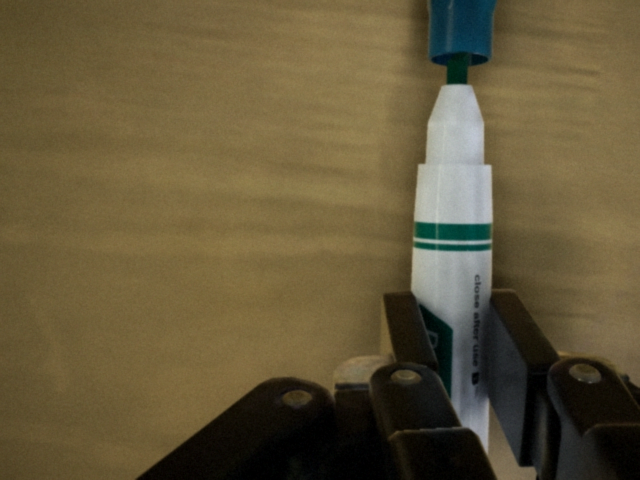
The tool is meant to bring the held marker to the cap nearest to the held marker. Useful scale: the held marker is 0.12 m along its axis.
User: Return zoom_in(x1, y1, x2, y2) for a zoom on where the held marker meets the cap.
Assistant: zoom_in(370, 0, 560, 190)
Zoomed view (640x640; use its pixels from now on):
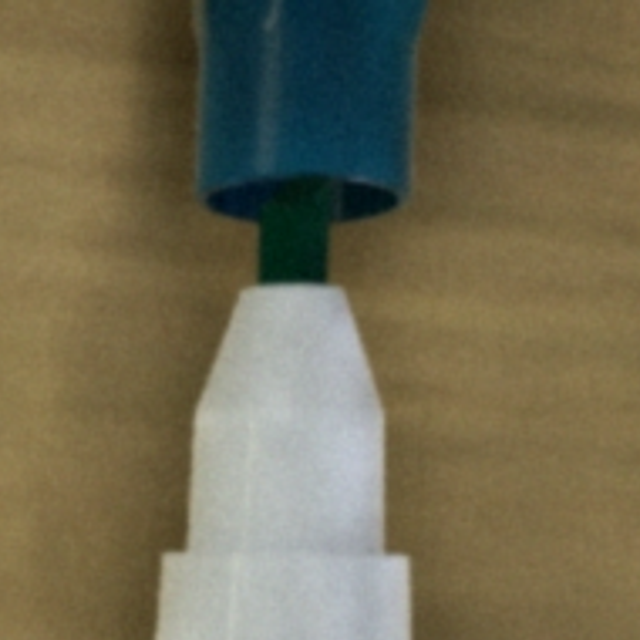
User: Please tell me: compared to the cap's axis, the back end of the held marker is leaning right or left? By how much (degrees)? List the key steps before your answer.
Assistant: Leading end at (301, 172)
20 mm back along its center line: (292, 485)
If it were straight, that would be at (290, 483)
The difference has a component of 2.0 px right
At about 15.7 px/mm, that's 2.0 / 15.7 = 0.1 mm
Its back end leans asin(0.1 / 20) = 0° that way
So: 0°
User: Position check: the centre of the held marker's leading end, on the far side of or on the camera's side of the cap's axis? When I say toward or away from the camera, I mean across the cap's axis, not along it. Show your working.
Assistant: Leading end at (301, 172), cap at (302, 201)
Gap along the axis ≈ 0.5 mm
Pushed straight in, it lands at (302, 164)
Its miss has a component of 37.0 px towards the camera
Scale that way ≈ 3.74 px/mm
Offset = 37.0 / 3.74 = 9.9 mm
So: Camera's side
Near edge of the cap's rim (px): (302, 177)
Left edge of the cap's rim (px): (205, 202)
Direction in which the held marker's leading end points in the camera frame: [0.01, -1.00, -0.08]
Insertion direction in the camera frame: [0.04, -1.00, 0.00]
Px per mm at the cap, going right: 14.9
